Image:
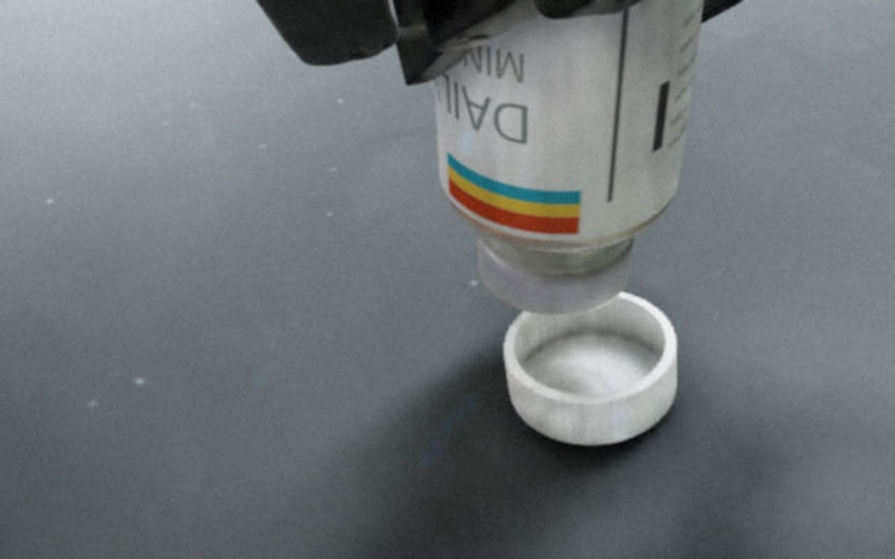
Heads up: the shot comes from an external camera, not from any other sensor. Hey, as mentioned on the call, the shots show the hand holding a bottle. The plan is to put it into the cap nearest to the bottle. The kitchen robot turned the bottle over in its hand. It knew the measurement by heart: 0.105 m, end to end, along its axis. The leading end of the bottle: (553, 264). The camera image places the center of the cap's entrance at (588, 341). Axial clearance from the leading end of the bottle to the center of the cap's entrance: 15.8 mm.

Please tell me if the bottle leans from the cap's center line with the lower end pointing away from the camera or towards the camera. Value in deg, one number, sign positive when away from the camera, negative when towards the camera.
3
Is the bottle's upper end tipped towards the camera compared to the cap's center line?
yes
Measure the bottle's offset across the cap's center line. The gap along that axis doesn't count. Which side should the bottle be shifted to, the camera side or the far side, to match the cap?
The camera side, 9.7 mm.
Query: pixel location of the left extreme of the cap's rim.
(512, 346)
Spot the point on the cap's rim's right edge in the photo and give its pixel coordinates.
(666, 335)
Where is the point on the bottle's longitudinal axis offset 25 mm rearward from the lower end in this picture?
(557, 174)
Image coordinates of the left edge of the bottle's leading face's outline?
(478, 264)
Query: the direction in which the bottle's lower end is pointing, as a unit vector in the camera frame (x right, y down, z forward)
[0.04, 0.75, 0.65]
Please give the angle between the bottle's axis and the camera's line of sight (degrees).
50
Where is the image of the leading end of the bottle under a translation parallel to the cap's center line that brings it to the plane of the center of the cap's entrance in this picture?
(558, 316)
